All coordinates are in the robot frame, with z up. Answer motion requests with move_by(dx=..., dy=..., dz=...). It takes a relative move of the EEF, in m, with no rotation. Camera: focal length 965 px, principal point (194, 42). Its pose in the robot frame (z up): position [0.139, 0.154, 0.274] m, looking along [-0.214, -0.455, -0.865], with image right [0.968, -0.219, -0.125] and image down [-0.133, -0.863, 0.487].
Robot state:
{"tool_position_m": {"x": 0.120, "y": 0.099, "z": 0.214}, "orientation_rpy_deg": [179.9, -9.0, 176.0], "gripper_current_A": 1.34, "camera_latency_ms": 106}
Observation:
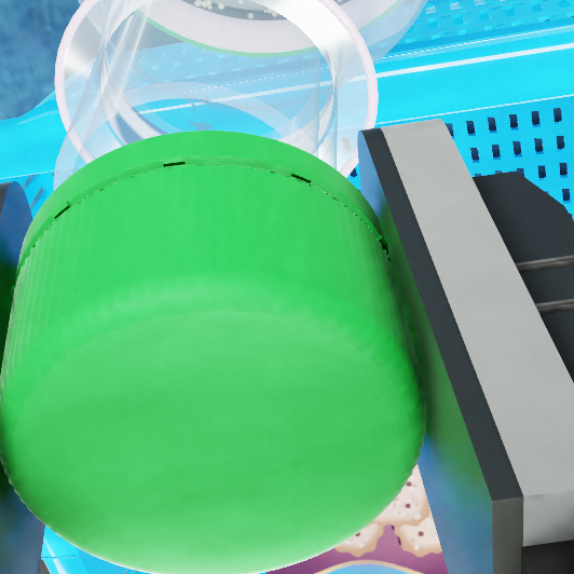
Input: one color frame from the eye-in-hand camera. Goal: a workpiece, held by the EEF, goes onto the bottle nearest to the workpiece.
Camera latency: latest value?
106 ms
